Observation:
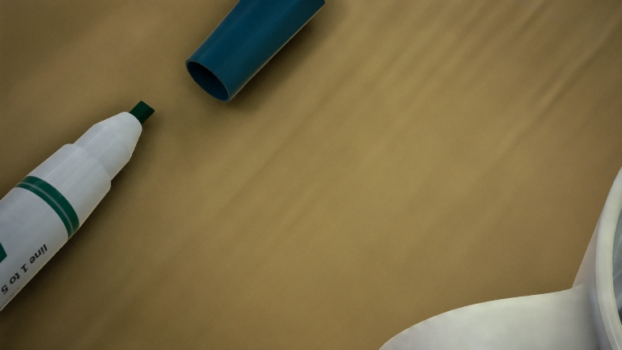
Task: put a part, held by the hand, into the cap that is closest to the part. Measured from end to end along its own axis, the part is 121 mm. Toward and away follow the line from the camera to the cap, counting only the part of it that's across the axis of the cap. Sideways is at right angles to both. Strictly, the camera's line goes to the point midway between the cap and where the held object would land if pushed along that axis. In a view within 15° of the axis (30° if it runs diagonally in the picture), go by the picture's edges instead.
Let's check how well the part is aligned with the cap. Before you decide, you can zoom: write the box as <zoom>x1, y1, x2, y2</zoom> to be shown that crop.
<zoom>60, 0, 300, 240</zoom>
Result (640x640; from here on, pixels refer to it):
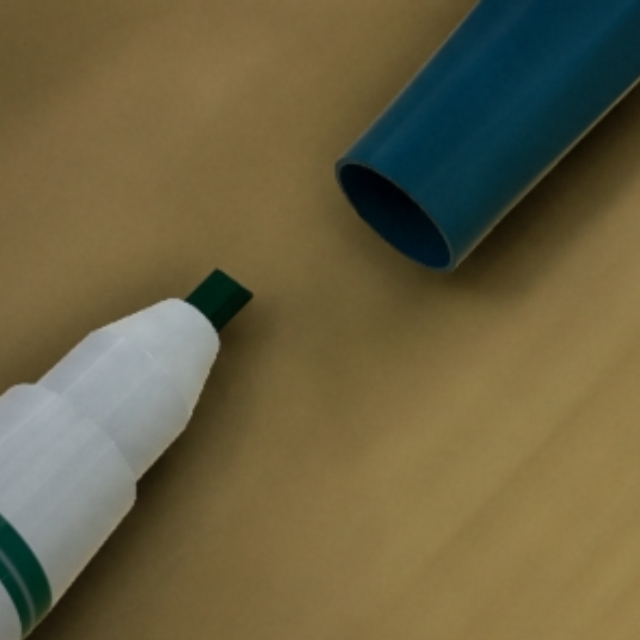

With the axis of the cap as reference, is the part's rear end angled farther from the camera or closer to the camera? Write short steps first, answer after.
If it were straight, the part would be seen about 72° from end-on
It's seen about 63° from end-on
Its rear end leans 72 - 63 = 9° closer to the camera, so its leading end points farther from the camera
=> Closer

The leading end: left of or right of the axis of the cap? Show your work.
Leading end at x=244, y=277, cap at x=394, y=215
Gap along the axis ≈ 11.5 mm
Pushed straight in, it lands at x=325, y=190
Its miss has a component of 67.7 px left
Scale that way ≈ 11.01 px/mm
Offset = 67.7 / 11.01 = 6.1 mm
=> Left

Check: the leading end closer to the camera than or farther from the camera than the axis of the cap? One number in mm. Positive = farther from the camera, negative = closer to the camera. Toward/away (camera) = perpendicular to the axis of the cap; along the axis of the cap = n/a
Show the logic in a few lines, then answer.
Leading end at x=244, y=277, cap at x=394, y=215
Gap along the axis ≈ 11.5 mm
Pushed straight in, it lands at x=325, y=190
Its miss has a component of 28.6 px farther from the camera
Scale that way ≈ 3.59 px/mm
Offset = 28.6 / 3.59 = 8.0 mm
=> 8.0
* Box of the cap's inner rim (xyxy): [340, 164, 449, 267]
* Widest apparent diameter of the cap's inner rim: 143 px
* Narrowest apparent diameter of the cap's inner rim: 47 px
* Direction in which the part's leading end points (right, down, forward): [0.60, -0.65, 0.47]
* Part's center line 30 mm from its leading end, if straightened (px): x=25, y=510
